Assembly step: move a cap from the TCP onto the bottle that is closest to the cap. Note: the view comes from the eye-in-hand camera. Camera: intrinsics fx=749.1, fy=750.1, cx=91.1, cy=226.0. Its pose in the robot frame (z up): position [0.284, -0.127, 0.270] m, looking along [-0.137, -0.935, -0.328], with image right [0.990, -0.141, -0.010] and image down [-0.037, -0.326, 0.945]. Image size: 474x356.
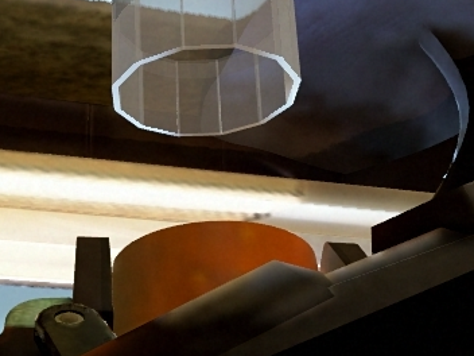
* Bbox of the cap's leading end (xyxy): [112, 219, 315, 303]
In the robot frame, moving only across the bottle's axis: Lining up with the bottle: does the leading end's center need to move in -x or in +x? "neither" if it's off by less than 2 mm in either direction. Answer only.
neither
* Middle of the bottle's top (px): (203, 95)
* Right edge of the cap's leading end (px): (316, 261)
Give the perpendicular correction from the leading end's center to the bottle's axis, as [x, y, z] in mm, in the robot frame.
[-0.6, 16.7, 0.0]
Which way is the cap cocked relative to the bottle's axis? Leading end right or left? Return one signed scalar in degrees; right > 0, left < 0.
-1
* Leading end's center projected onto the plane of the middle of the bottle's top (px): (206, 129)
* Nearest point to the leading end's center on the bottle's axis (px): (210, 244)
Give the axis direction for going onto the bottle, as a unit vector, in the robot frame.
[0.00, 0.00, -1.00]
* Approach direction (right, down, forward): [0.01, -0.94, 0.33]
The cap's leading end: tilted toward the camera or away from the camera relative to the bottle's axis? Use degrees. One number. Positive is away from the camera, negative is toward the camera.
8
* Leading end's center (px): (212, 266)
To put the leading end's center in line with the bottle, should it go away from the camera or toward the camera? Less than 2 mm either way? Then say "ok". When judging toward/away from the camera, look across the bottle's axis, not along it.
Toward
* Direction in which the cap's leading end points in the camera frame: [0.02, -0.89, 0.46]
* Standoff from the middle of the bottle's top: 34.1 mm
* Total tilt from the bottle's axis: 8°
